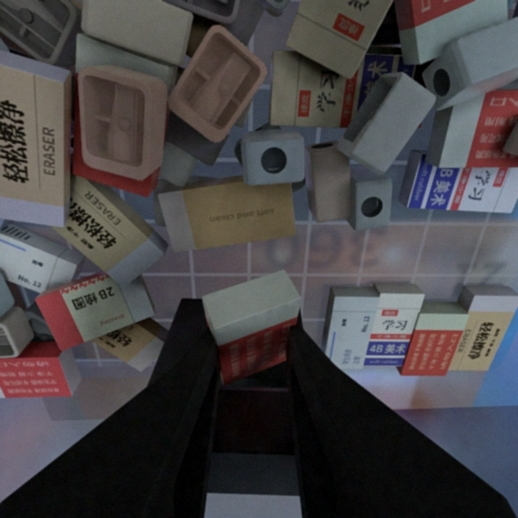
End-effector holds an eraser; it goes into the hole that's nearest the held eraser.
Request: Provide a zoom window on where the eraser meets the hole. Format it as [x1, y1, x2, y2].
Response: [160, 220, 400, 460]
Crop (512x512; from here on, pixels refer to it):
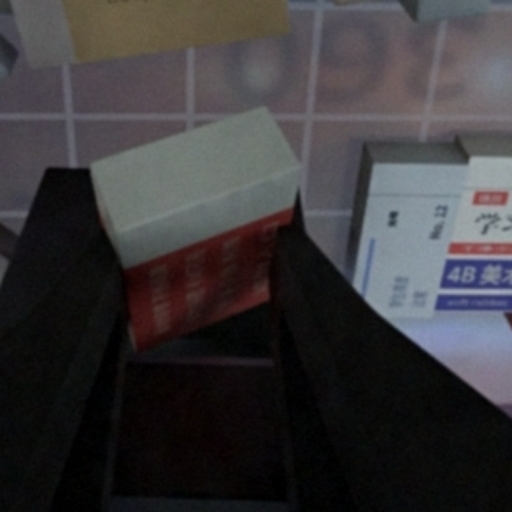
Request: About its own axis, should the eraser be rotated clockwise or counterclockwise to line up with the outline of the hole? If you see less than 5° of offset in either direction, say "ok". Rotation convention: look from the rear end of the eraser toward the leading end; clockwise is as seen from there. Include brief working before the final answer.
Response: Across its leading end, its midline runs from (125,324) to (262,270)
Matched to the hole, that would run from (122,294) to (269,298)
So it's rolled about 24° counterclockwise
=> Clockwise
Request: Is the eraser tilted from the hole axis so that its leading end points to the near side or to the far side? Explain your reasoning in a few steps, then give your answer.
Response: If it were straight, the eraser would be seen about 47° from end-on
It's seen about 23° from end-on
Its rear end leans 47 - 23 = 24° to the near side, so its leading end points to the far side
=> Far side
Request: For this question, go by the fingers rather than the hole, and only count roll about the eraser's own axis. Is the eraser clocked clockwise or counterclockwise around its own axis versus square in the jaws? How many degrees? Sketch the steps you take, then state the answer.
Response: Across its leading end, its midline runs from (125,324) to (262,270)
Square in the fingers, that would run from (121,296) to (269,296)
So it's rolled about 22° counterclockwise
=> Counterclockwise, 22°
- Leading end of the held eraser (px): (195,296)
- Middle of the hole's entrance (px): (196,324)
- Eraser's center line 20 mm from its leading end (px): (195,245)
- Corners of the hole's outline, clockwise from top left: (121,292), (274,297), (279,358), (110,353)
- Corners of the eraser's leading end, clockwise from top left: (115,294), (248,243), (276,298), (136,355)
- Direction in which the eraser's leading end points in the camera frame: [-0.02, 0.64, 0.77]
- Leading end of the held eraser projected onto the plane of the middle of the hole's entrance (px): (195,324)
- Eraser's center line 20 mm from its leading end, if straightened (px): (197,207)
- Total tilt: 23°
